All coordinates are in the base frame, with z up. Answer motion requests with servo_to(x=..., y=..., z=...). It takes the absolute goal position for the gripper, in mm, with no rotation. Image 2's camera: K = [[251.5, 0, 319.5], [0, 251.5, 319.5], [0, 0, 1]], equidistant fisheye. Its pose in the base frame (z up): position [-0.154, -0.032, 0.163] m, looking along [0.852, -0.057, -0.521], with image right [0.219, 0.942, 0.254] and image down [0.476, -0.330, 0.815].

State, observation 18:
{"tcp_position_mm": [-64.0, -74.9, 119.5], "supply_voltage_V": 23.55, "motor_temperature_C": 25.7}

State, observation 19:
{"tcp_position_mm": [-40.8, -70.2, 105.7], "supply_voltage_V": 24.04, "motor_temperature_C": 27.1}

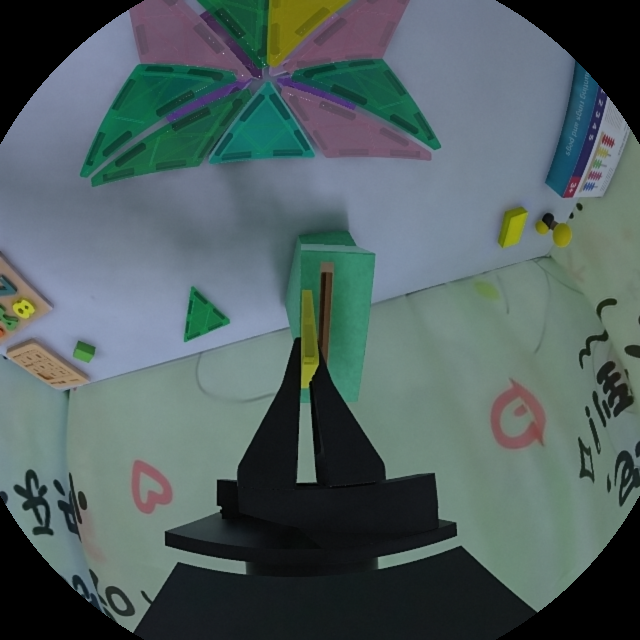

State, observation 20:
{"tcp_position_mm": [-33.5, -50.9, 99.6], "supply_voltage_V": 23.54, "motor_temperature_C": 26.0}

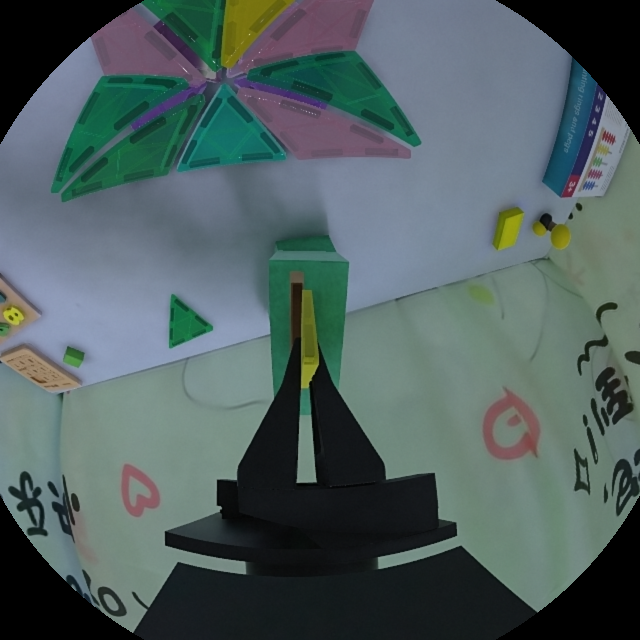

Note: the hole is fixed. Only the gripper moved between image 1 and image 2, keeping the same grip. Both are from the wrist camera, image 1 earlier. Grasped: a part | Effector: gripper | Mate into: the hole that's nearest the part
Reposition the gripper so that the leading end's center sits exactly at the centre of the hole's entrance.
servo_to(x=-34.5, y=-55.8, z=95.0)

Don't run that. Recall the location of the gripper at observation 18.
[-64.0, -74.9, 119.5]
